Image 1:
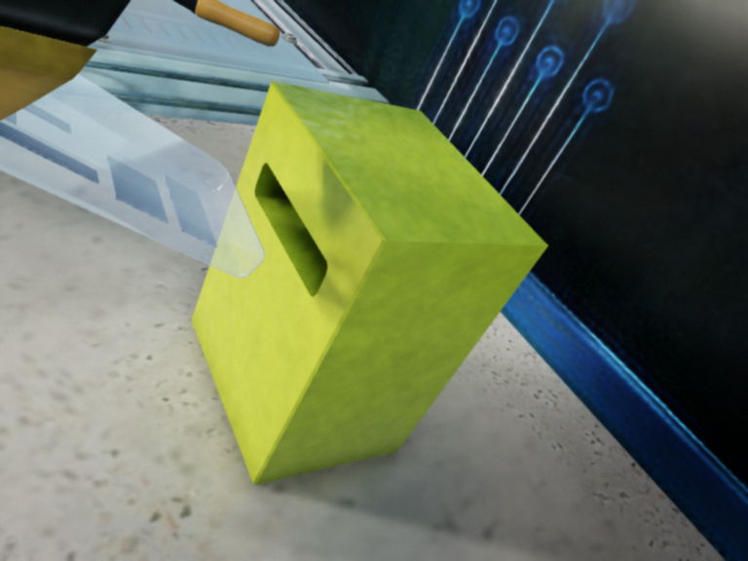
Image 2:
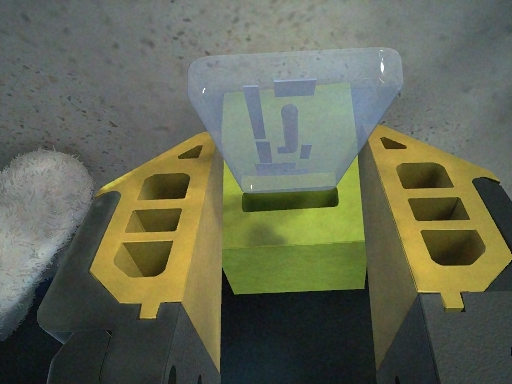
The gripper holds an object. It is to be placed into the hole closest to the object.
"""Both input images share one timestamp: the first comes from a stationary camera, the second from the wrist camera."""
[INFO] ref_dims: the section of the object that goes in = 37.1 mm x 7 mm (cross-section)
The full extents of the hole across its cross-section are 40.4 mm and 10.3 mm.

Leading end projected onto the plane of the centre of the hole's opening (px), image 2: (290, 199)
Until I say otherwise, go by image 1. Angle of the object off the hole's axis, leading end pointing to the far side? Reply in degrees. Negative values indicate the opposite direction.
12.6
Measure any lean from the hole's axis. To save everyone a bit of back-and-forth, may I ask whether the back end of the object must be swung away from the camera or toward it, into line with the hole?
Away
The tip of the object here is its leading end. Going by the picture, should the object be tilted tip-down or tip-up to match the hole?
tip-up
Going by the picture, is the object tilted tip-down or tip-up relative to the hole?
tip-down
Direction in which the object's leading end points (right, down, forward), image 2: [0.06, 0.14, 0.99]
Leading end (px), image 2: (288, 183)
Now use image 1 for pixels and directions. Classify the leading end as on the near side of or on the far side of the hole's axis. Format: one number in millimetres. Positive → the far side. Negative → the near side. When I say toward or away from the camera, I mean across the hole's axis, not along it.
0.1
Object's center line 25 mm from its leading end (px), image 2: (288, 172)
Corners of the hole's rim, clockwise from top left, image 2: (242, 191), (337, 185), (339, 206), (241, 212)
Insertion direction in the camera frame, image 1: [0.80, -0.02, 0.60]
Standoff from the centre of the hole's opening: 12.2 mm
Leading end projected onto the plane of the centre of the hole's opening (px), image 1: (287, 223)
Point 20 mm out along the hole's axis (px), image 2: (285, 172)
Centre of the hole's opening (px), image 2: (289, 199)
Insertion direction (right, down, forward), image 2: [0.13, 0.53, 0.84]
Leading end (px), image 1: (239, 221)
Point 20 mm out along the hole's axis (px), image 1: (206, 222)
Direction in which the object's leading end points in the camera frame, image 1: [0.59, 0.34, 0.74]
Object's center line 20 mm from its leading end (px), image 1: (164, 180)
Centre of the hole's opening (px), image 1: (287, 225)
